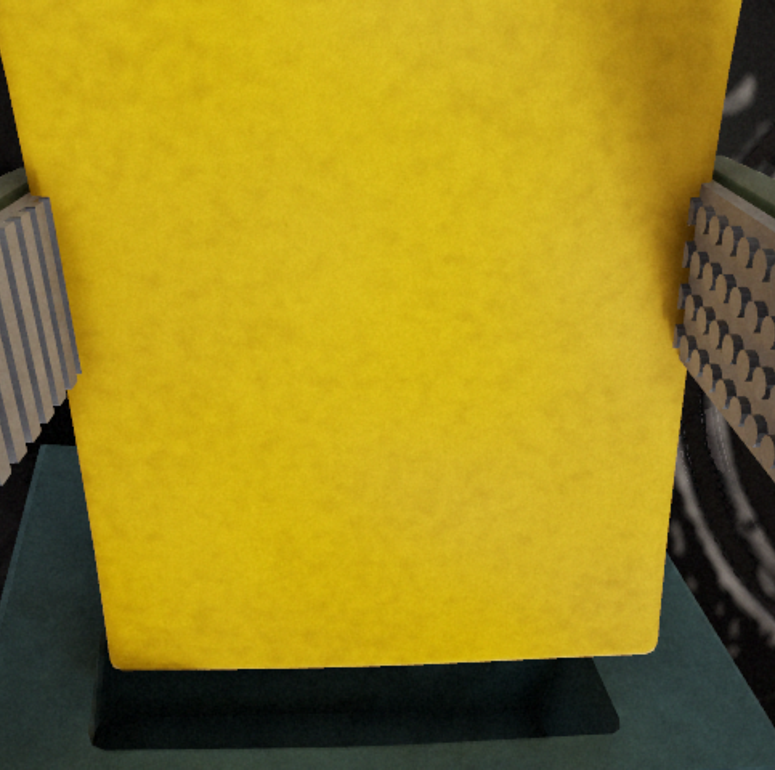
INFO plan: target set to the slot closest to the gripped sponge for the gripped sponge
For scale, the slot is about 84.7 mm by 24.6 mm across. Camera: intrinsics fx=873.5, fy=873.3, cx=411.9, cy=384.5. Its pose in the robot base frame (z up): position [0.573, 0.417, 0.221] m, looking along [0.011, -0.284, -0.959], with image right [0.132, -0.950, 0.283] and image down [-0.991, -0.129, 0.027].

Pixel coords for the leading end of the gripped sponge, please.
(386,624)

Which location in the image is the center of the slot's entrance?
(368,679)

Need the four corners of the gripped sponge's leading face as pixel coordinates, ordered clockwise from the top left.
(142,590), (624,576), (659,662), (108,679)

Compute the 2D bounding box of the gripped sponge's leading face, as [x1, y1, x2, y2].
[108, 576, 659, 679]

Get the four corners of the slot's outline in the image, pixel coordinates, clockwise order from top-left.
(102,620), (576,623), (627,737), (84,755)

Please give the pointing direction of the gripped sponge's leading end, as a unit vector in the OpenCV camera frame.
[0.01, 0.90, 0.43]

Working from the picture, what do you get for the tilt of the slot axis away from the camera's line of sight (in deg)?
41 degrees

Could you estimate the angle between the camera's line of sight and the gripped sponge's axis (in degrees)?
49 degrees

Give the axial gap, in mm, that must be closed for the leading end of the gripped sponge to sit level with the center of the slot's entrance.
13.1 mm

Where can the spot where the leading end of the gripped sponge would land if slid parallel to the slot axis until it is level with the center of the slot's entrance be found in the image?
(369,680)

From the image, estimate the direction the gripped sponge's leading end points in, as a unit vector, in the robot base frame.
[-0.89, -0.25, -0.39]

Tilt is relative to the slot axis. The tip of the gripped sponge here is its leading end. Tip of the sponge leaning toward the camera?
Yes

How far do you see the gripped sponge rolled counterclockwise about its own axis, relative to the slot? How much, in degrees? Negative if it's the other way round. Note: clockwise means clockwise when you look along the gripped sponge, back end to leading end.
-10

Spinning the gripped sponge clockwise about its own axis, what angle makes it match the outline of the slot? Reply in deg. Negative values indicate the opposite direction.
-10

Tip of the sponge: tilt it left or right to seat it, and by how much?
Left by 14°

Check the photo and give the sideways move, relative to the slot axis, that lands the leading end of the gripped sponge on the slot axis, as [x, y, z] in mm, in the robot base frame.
[0.1, 0.1, -0.1]

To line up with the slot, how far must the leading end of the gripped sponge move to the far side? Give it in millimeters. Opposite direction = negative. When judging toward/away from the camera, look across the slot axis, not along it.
0.1

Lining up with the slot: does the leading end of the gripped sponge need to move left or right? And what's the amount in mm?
Left, 0.2 mm
